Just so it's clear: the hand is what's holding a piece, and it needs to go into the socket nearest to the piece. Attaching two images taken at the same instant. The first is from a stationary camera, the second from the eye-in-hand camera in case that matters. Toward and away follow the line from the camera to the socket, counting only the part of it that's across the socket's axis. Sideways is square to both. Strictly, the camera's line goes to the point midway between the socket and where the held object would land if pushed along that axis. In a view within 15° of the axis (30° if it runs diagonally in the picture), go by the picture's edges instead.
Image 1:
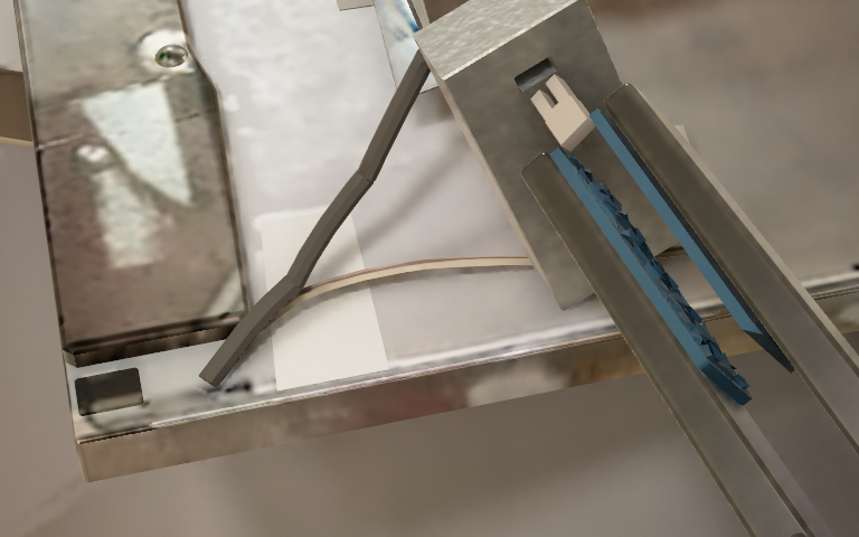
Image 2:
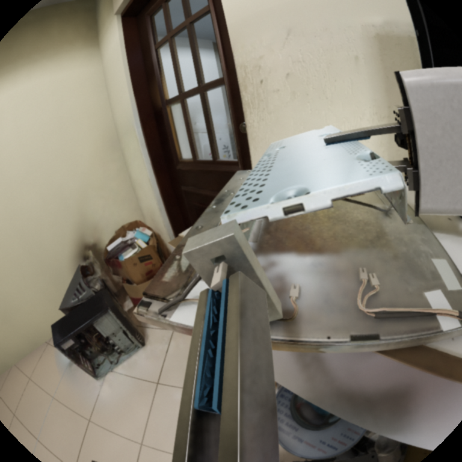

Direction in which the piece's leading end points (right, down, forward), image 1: [-0.38, -0.64, 0.67]
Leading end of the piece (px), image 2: (221, 266)
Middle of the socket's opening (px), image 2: (218, 260)
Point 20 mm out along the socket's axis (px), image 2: (212, 291)
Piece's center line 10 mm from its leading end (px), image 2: (218, 281)
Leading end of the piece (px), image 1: (547, 89)
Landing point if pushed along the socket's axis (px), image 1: (541, 82)
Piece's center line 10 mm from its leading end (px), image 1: (571, 124)
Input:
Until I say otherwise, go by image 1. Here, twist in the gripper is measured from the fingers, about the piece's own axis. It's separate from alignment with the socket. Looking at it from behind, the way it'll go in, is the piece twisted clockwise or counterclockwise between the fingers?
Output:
counterclockwise
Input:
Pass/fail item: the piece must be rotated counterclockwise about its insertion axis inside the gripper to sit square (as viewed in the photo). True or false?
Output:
False
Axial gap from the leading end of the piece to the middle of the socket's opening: 2.1 mm
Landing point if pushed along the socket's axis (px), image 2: (221, 263)
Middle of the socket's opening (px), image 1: (536, 74)
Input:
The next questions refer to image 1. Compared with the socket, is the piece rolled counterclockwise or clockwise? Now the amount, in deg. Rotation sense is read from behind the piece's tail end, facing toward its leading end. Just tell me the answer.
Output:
22.4° counterclockwise
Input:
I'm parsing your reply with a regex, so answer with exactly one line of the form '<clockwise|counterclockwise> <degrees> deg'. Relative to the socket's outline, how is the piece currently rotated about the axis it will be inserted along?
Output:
counterclockwise 22.4 deg
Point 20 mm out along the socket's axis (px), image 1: (586, 144)
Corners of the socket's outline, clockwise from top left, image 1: (513, 77), (551, 55), (558, 70), (520, 92)
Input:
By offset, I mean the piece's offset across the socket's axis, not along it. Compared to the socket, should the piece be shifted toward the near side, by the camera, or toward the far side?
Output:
Toward the near side, 2.6 mm.
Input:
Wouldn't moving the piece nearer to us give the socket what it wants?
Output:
Yes
